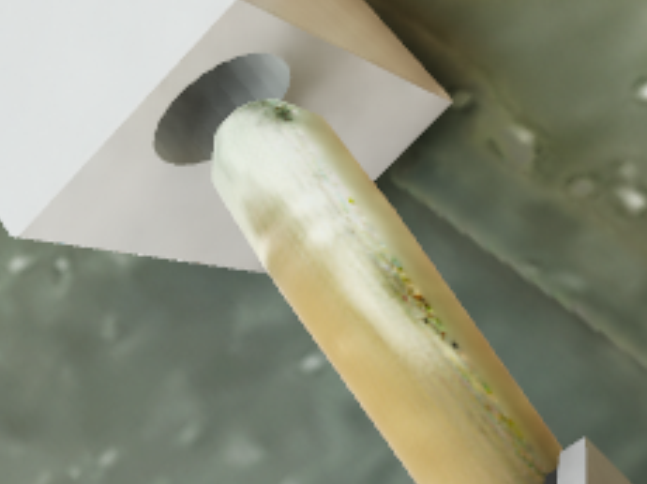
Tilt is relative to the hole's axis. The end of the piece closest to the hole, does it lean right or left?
It leans right.
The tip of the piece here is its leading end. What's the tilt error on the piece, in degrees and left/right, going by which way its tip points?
4° right
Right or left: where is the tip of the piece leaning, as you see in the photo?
right
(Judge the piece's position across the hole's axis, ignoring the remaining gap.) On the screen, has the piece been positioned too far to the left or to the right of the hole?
It has been positioned too far to the right.
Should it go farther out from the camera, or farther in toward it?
Farther in toward the camera, 2 mm.
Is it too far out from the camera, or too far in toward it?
Too far out from the camera, 2 mm.
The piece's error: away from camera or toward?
Away from the camera.
